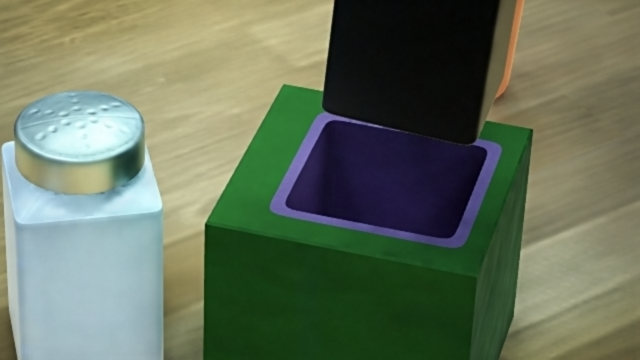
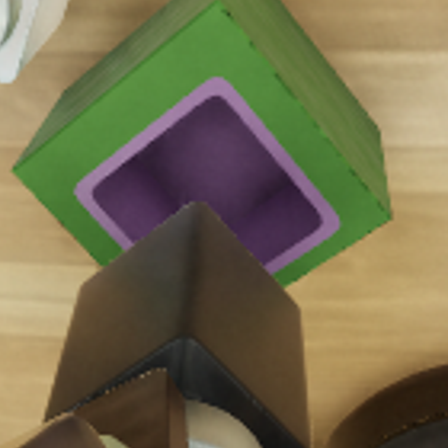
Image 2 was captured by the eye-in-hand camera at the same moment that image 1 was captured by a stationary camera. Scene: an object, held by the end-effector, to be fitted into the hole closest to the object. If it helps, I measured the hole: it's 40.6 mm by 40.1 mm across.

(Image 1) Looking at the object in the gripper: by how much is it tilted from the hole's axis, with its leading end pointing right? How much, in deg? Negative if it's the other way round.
-4
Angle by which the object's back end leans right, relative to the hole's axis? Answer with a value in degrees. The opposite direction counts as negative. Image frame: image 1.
4
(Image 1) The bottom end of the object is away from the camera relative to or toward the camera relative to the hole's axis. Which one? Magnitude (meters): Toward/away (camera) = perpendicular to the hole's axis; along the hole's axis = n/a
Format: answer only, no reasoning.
Toward, 0.0071 m
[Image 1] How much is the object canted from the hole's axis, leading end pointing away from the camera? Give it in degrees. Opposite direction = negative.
-1
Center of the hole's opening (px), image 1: (388, 177)
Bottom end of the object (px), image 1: (413, 95)
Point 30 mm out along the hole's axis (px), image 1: (395, 68)
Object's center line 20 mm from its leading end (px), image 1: (425, 18)
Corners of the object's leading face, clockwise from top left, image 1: (357, 41), (506, 76), (473, 152), (317, 115)
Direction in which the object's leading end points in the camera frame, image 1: [-0.10, 0.83, 0.55]
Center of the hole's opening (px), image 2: (205, 207)
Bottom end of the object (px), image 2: (189, 298)
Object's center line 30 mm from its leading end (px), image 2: (182, 381)
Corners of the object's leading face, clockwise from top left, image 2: (73, 286), (199, 192), (306, 309), (181, 390)
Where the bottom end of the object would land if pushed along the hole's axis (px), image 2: (202, 239)
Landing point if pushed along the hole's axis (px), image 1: (406, 195)
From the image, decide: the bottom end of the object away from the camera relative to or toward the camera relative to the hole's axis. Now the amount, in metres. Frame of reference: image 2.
Away, 0.0084 m
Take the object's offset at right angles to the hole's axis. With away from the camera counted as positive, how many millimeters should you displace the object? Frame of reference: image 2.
-8.4 mm
